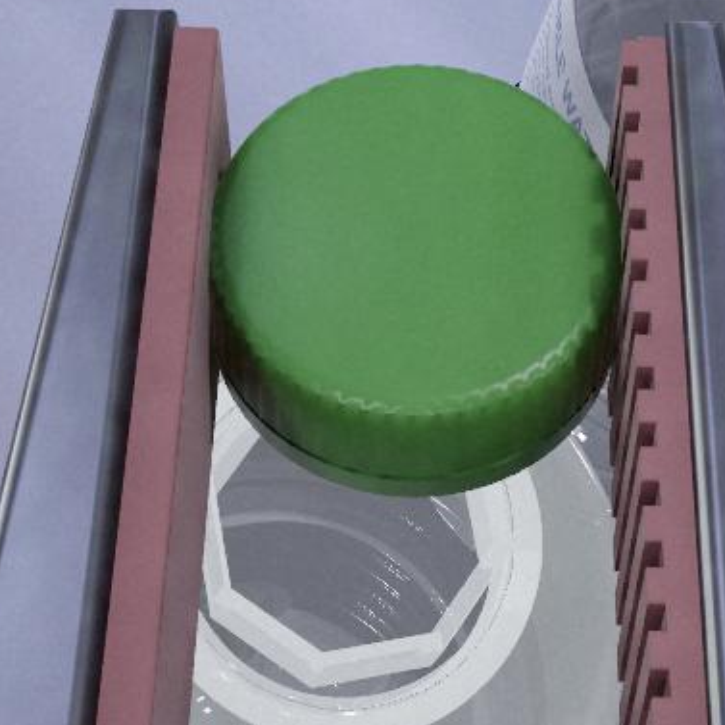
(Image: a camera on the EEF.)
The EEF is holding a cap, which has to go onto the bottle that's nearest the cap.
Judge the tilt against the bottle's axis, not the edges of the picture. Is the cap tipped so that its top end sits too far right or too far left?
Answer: left
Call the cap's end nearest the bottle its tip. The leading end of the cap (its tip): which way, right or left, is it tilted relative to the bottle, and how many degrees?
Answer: Right, 6°
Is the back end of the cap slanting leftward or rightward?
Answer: It slants leftward.
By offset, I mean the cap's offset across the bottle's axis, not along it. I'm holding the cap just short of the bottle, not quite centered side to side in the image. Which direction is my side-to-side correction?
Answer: Leftward.
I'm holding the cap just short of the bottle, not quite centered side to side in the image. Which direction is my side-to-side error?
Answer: Rightward.
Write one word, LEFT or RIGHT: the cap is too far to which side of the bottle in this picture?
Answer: RIGHT
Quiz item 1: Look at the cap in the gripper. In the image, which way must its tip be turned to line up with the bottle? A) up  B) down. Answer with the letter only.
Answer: A
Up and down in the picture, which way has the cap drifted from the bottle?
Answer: Up
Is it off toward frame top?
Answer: Yes
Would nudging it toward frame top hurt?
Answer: Yes
